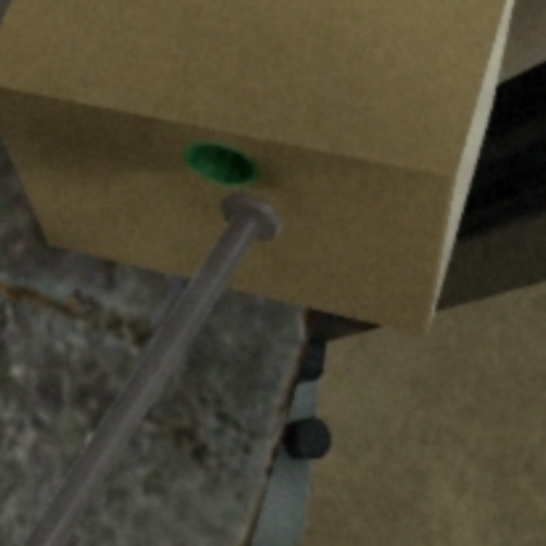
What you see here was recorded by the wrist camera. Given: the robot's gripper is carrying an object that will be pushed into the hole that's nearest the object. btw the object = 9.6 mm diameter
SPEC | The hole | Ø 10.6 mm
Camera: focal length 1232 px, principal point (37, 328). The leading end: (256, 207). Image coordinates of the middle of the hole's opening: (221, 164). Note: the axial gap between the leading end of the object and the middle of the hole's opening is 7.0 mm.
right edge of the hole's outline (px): (254, 175)
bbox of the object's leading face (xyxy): [228, 186, 284, 228]
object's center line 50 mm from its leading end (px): (82, 482)
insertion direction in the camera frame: [0.35, -0.88, 0.32]
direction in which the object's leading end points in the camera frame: [0.53, -0.79, 0.31]
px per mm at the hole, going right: 6.5
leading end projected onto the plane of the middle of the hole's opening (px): (269, 168)

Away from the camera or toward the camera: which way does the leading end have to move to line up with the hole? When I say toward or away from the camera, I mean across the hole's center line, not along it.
away

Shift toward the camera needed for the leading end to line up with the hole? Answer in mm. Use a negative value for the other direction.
-3

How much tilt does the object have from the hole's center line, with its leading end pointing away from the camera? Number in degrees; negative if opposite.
1

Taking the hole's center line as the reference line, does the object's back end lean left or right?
left
